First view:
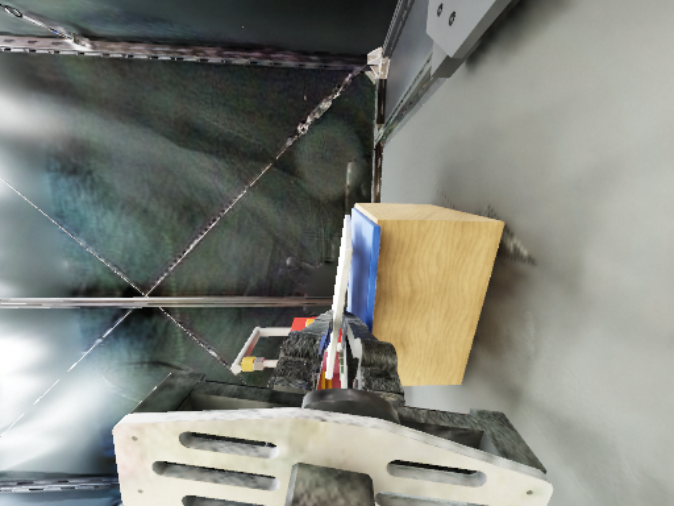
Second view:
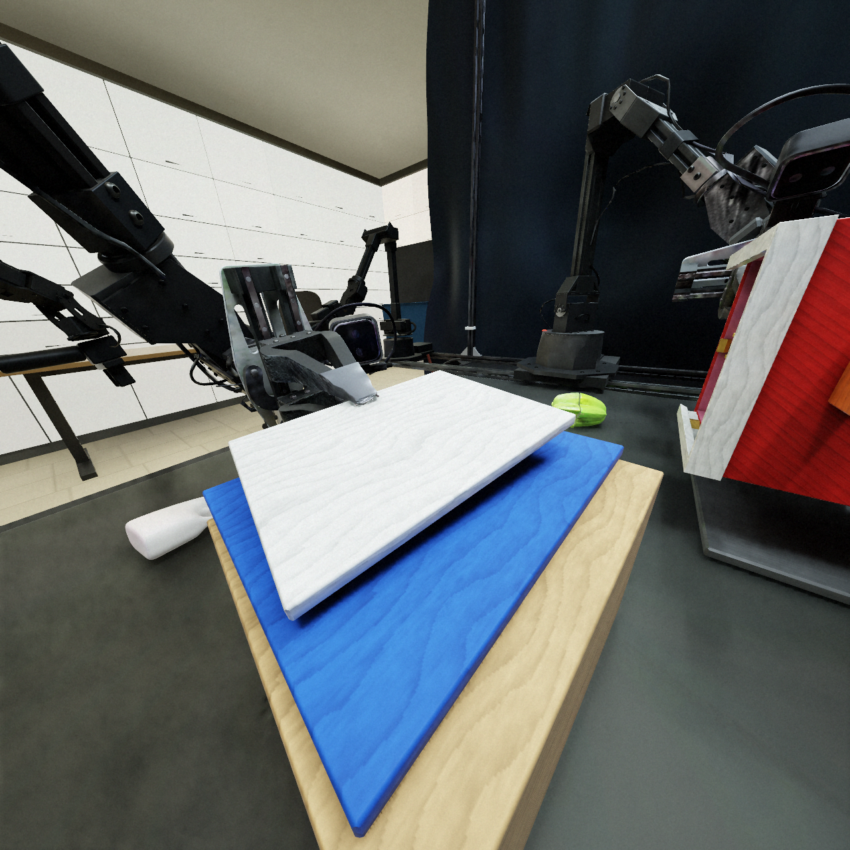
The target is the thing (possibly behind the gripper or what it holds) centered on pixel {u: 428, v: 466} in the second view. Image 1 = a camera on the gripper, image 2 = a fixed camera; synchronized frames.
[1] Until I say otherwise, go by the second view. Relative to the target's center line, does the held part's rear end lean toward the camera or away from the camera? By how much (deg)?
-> toward, 6.7°
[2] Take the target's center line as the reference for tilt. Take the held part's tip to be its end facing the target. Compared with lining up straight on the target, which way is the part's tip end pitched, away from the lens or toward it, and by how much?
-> Away from the lens, 6.7°
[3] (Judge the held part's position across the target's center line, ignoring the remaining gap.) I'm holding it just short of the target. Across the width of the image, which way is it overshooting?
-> To the left.
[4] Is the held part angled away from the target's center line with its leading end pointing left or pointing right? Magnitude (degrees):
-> right, 1.5°
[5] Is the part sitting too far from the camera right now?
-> Yes
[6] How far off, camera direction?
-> 3.3 mm too far from the camera.
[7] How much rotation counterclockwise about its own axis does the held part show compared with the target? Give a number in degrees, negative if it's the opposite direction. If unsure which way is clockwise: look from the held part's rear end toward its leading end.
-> -6.8
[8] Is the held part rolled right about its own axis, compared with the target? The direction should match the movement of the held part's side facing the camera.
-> no
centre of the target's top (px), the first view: (354, 291)
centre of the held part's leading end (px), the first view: (342, 290)
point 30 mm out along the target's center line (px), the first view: (326, 291)
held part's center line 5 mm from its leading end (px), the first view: (337, 290)
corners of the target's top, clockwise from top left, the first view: (351, 207), (373, 225), (359, 408), (346, 322)
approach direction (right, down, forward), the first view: [1.00, 0.01, 0.05]
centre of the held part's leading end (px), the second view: (403, 438)
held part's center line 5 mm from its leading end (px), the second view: (402, 429)
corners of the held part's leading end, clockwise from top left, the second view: (232, 451), (440, 377), (574, 424), (291, 625)
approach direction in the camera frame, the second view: [0.05, 0.92, 0.39]
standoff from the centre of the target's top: 14.7 mm
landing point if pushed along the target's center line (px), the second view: (405, 464)
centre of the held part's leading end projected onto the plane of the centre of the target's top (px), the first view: (356, 290)
